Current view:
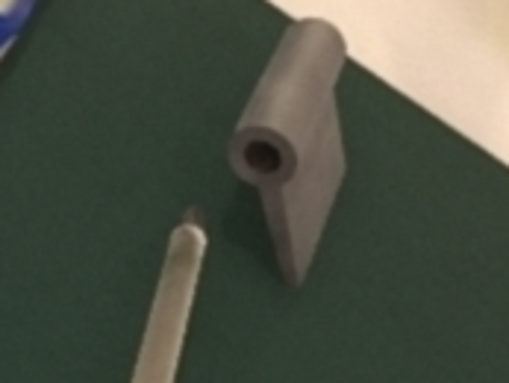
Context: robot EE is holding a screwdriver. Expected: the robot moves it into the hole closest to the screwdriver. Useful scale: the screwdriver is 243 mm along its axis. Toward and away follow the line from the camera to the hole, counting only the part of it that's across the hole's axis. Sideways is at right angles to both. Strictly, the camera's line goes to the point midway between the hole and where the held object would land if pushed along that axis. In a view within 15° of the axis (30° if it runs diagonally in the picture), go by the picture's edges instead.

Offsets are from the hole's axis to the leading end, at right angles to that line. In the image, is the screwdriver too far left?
Yes
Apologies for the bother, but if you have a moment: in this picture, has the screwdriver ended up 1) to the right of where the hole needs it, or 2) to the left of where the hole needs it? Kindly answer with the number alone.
2
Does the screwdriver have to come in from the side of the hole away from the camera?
Yes
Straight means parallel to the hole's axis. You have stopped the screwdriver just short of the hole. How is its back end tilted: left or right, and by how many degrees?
Right, 8°
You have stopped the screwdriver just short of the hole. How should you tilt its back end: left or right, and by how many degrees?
Left, 8°
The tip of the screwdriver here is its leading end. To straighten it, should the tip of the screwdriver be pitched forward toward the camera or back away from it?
The tip should be pitched forward toward the camera.
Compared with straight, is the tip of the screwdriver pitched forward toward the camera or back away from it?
The tip is pitched back away from the camera.
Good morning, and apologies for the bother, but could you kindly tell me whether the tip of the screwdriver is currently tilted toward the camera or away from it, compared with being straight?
Away
